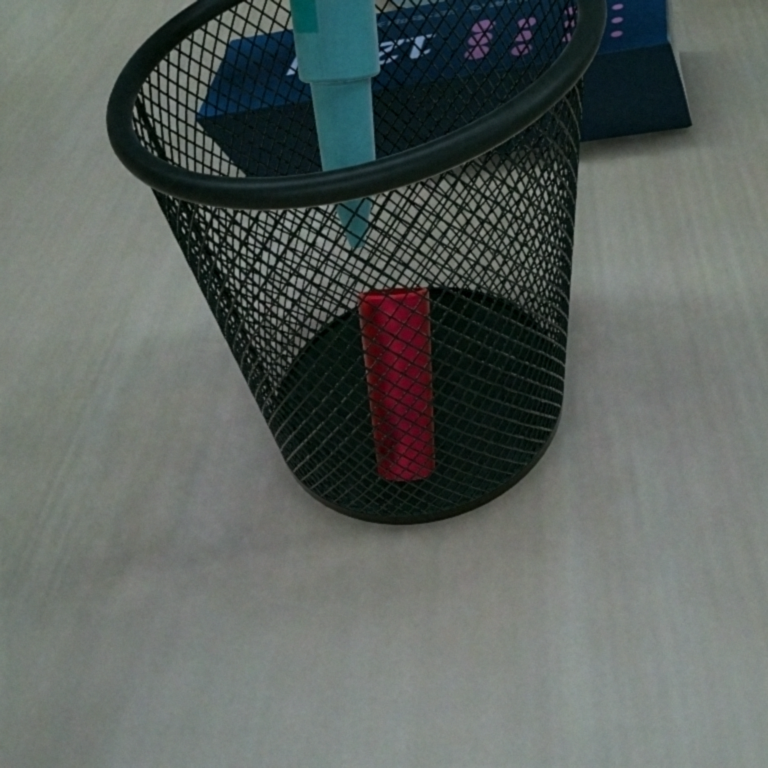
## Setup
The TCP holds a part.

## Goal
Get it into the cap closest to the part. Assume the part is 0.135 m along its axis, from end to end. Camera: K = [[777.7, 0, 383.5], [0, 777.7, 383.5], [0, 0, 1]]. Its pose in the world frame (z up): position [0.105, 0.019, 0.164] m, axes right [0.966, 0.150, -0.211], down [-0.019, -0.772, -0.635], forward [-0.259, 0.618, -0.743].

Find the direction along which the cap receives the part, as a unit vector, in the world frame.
[0.00, -0.60, -0.80]

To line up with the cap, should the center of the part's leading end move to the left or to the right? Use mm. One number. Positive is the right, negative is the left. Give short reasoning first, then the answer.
Leading end at (357, 246), cap at (392, 291)
Gap along the axis ≈ 11.1 mm
Pushed straight in, it lands at (361, 296)
Its miss has a component of 31.2 px to the left
Scale that way ≈ 4.42 px/mm
Offset = 31.2 / 4.42 = 7.1 mm
Answer: +7.1

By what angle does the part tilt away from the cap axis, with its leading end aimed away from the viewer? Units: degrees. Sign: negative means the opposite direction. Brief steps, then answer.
If it were straight, the part would be seen about 87° from end-on
It's seen about 72° from end-on
Its back end leans 87 - 72 = 15° toward the viewer, so its leading end points away from the viewer
Answer: +15

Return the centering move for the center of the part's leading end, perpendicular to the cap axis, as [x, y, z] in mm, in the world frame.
[5.3, 5.8, -4.3]

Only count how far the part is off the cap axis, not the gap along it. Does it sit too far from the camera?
No.

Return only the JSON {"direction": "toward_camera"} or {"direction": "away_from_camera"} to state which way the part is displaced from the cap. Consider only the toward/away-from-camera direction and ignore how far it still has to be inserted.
{"direction": "toward_camera"}

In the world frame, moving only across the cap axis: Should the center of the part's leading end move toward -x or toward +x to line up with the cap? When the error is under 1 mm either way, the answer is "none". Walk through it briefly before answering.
Move to the right ≈ 7.1 mm, along [0.96, 0.21, -0.16]
Move away from the viewer ≈ 5.6 mm, along [-0.26, 0.77, -0.57]
x: 7.1 × 0.96 + 5.6 × -0.26 = 5.4 mm
Answer: +x

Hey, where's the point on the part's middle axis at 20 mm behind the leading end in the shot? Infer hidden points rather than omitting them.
(347, 154)

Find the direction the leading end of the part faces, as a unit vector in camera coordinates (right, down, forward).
[0.08, 0.87, 0.48]

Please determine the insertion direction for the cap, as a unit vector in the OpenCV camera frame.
[0.08, 0.97, 0.23]

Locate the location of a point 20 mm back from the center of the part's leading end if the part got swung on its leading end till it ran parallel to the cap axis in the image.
(349, 152)
